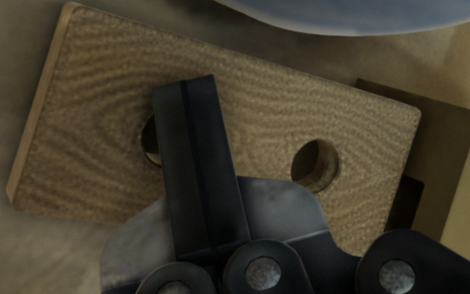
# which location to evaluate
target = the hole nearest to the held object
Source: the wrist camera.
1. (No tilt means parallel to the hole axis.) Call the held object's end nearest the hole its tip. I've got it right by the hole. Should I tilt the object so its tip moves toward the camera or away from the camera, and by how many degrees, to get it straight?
Tip away from the camera, 11.3°

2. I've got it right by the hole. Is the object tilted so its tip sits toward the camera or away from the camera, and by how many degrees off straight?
Tip toward the camera, 11.3°

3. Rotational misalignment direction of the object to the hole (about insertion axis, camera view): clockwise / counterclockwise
clockwise

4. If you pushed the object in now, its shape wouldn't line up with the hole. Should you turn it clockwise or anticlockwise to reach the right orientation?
Turn it anticlockwise.

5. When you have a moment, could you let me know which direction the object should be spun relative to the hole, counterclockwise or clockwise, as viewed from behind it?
Counterclockwise

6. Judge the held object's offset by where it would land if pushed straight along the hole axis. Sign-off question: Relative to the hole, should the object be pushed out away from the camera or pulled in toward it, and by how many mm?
Out away from the camera, 1.2 mm

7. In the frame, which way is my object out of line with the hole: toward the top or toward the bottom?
top

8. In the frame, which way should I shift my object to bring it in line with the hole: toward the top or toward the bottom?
bottom
